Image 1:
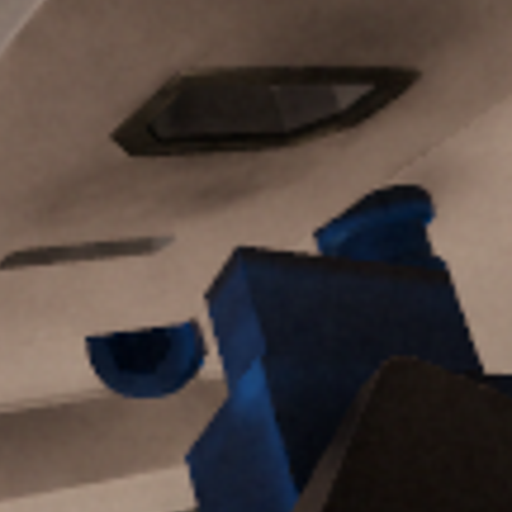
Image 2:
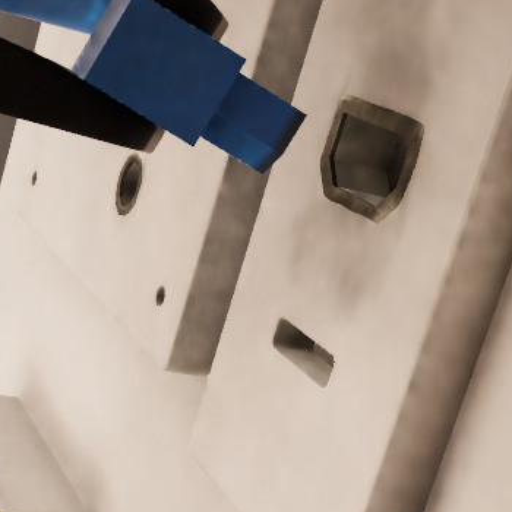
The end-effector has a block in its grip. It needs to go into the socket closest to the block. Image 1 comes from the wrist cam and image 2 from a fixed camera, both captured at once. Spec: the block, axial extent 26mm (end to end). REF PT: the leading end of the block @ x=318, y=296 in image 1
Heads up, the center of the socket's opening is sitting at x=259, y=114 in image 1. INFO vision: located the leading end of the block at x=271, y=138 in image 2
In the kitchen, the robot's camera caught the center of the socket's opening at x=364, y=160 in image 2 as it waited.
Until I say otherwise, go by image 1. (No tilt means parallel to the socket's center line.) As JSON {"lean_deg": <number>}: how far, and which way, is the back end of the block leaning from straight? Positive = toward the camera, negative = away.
{"lean_deg": 21}

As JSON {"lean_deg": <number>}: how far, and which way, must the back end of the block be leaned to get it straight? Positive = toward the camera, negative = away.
{"lean_deg": -21}

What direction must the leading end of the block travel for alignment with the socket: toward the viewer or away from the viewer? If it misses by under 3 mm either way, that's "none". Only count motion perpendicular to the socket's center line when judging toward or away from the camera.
none
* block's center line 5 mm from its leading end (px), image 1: x=336, y=352
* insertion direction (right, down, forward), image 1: [-0.30, -0.94, 0.15]
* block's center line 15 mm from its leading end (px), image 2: x=172, y=77
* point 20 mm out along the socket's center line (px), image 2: x=232, y=128
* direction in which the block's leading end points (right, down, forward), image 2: [0.84, 0.48, 0.23]
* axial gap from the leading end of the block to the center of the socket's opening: 15 mm
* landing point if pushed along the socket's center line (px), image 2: x=365, y=162
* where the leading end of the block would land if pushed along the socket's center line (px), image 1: x=263, y=114

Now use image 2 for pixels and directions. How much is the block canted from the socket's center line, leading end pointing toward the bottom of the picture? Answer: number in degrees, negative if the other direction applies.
+18

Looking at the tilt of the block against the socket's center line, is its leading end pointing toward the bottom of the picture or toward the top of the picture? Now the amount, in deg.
18 degrees down
